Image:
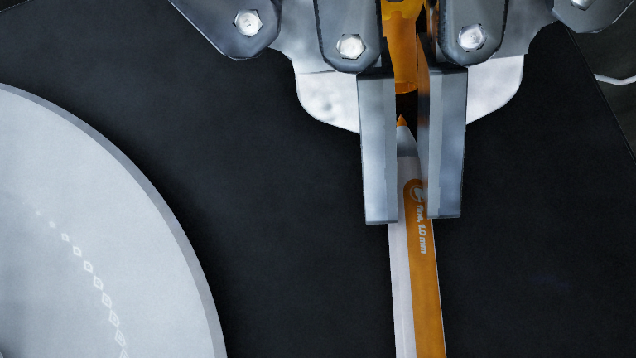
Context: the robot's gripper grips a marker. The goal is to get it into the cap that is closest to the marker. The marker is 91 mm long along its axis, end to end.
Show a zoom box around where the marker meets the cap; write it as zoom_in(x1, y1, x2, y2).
zoom_in(300, 40, 490, 230)
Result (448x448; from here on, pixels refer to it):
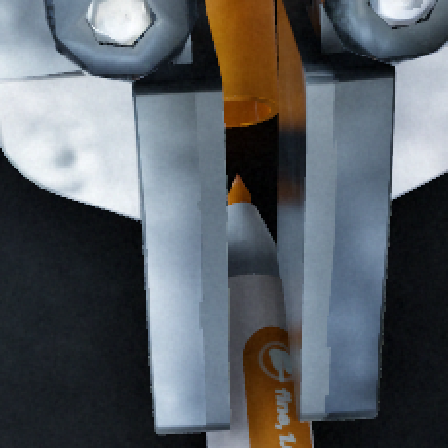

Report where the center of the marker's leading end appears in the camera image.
(237, 173)

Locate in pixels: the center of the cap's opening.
(232, 112)

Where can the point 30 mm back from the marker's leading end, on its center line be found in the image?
(258, 417)

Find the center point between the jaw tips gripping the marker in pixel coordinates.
(254, 366)

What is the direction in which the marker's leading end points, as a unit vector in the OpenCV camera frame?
[0.00, -0.88, 0.47]

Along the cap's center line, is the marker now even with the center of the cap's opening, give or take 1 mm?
No

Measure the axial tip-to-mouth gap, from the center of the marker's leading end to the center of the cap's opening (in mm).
6.9 mm

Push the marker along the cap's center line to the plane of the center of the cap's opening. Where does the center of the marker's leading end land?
(234, 114)

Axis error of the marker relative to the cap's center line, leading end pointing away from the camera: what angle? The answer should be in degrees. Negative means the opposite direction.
18

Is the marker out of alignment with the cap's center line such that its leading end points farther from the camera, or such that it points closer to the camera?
Farther

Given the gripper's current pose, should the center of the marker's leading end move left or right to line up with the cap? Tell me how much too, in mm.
Left, 0.2 mm

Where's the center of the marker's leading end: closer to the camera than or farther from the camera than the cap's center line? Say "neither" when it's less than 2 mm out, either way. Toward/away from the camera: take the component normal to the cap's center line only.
neither

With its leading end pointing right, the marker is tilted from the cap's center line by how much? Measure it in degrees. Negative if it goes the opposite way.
-2

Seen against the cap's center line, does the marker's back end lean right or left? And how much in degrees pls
Right, 2 deg
